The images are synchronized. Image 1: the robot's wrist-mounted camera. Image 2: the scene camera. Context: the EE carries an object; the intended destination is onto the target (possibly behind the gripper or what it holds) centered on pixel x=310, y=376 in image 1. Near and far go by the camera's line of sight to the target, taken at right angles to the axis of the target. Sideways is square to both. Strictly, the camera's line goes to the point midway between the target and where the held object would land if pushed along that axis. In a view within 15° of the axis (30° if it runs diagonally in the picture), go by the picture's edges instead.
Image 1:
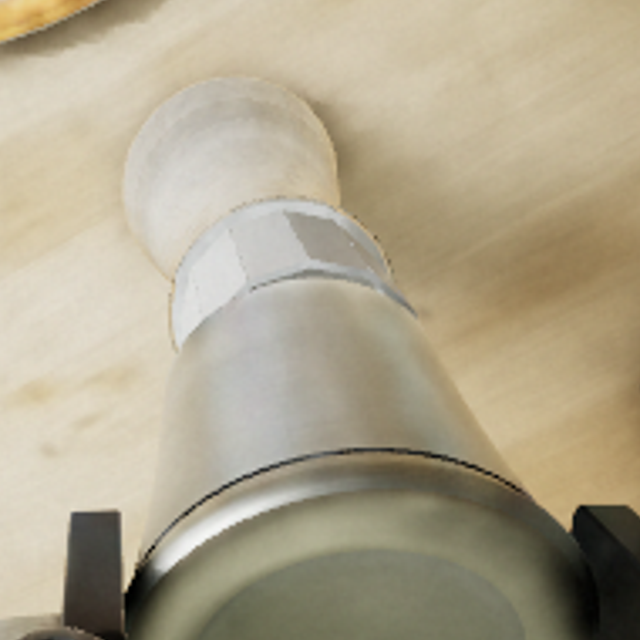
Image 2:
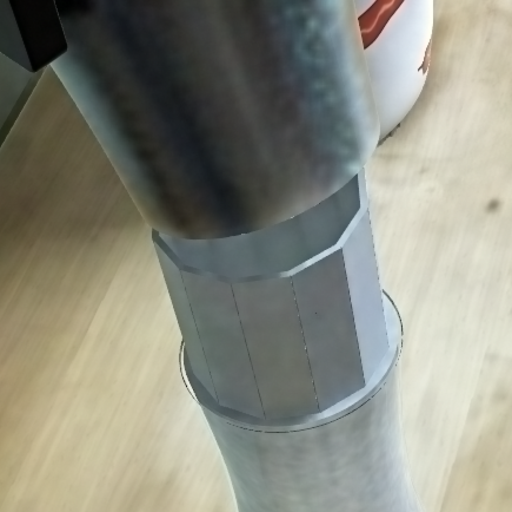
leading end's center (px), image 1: [300, 398]
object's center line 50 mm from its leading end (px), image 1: [340, 602]
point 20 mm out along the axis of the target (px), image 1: [328, 418]
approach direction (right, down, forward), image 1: [0.01, -0.44, 0.90]
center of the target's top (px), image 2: [258, 202]
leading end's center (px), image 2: [257, 162]
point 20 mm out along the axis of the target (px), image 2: [239, 120]
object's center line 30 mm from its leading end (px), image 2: [201, 18]
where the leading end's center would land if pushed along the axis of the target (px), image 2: [263, 191]
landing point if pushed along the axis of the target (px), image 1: [294, 383]
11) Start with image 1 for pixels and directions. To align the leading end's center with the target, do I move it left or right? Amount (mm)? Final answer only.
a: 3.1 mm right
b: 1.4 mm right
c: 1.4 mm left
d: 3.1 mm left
a
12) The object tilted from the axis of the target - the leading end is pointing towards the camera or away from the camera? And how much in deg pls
towards, 13°
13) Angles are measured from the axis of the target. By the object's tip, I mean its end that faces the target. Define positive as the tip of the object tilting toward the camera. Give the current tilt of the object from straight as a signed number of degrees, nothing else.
13
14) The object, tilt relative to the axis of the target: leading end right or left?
right
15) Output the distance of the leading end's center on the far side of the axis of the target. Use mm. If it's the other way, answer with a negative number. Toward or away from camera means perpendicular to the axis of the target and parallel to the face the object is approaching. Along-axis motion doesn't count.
0.1
